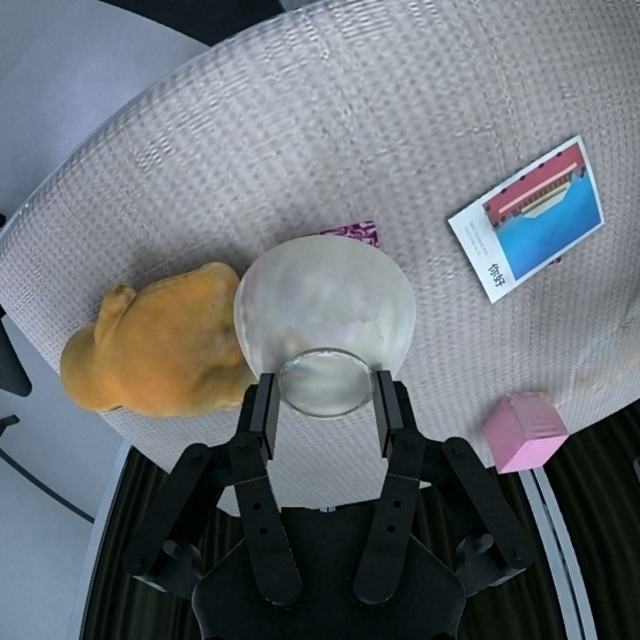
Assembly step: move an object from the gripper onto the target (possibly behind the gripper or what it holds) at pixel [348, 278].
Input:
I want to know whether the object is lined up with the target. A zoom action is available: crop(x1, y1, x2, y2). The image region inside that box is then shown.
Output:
crop(200, 120, 520, 440)
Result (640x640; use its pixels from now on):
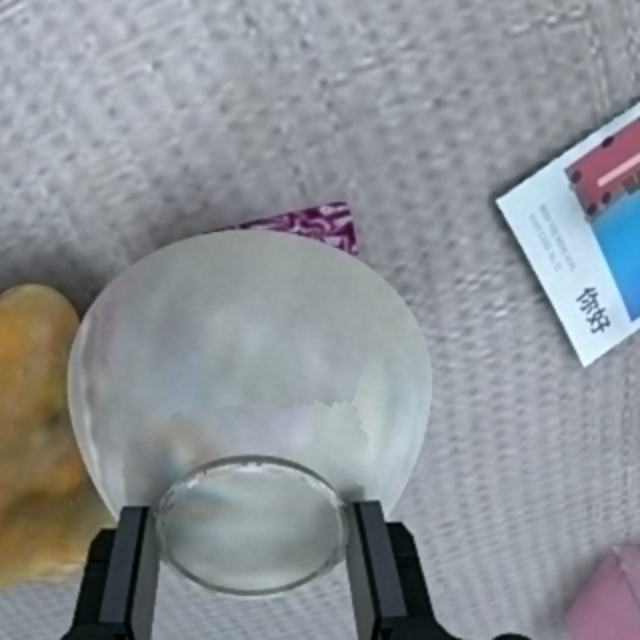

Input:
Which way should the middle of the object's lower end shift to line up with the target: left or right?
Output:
Right

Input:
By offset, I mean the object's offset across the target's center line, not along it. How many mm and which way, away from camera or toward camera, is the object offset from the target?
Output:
5.2 mm toward the camera.

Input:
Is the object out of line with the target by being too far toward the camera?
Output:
Yes

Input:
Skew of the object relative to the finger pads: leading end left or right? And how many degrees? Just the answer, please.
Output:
Right, 0.2 degrees

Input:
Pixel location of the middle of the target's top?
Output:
[296, 317]

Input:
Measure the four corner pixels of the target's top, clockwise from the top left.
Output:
[194, 234], [349, 199], [383, 390], [251, 417]

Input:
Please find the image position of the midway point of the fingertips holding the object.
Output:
[252, 542]

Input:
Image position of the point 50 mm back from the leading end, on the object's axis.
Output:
[251, 510]

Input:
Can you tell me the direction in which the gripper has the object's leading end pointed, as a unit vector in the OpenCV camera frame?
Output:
[0.00, -0.56, 0.83]

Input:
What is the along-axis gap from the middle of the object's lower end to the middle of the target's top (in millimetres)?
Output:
62.6 mm

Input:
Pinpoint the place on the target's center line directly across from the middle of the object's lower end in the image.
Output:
[308, 410]

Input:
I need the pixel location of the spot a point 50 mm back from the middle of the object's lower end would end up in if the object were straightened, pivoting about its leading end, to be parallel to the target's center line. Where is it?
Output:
[250, 514]

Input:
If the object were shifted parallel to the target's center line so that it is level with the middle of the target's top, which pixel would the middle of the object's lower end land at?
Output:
[248, 309]

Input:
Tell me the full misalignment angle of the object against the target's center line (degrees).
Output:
1.5 degrees
